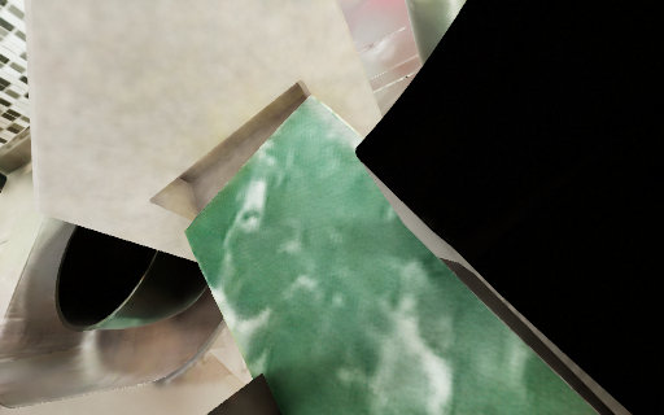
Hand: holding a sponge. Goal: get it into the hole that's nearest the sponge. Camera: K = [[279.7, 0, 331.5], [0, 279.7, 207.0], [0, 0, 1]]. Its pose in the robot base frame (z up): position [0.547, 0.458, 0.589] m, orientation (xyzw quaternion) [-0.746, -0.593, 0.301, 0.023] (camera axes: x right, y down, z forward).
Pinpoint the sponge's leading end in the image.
(262, 174)
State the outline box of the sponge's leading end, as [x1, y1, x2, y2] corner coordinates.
[181, 91, 334, 238]
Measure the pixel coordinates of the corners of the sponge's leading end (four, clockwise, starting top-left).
(308, 91), (334, 125), (226, 238), (181, 228)
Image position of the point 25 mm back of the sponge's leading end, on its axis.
(292, 214)
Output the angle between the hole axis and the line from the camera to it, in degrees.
40
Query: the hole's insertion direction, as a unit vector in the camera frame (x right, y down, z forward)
[-0.44, -0.70, 0.56]
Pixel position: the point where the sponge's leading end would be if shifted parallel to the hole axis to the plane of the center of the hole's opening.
(257, 165)
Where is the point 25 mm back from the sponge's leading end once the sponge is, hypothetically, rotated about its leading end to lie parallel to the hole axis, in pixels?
(282, 217)
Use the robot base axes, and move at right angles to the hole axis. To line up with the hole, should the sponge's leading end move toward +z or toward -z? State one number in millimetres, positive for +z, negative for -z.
+6.6
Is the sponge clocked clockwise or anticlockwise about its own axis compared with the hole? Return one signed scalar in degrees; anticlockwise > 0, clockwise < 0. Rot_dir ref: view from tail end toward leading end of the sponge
+5
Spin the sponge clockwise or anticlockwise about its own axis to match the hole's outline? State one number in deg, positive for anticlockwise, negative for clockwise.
-5
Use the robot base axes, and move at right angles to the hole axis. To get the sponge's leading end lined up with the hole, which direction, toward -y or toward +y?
-y
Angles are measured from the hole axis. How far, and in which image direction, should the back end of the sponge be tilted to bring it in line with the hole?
9° to the left
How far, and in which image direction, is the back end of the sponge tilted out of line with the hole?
9° to the right
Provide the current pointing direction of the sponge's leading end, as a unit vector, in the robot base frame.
[-0.87, -0.47, 0.13]
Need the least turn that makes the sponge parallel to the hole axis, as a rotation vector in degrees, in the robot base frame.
[3, -7, -7]
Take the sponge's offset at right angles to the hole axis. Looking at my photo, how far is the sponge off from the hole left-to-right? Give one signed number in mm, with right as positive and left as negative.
+4.3 mm
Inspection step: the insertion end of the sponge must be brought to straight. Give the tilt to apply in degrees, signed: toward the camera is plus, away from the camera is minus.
-5°
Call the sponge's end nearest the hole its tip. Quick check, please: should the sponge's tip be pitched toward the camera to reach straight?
No
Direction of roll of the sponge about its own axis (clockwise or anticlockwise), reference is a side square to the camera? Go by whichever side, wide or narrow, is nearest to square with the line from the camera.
Anticlockwise
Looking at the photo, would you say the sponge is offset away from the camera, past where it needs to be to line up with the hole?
Yes
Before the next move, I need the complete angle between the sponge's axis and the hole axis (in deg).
10
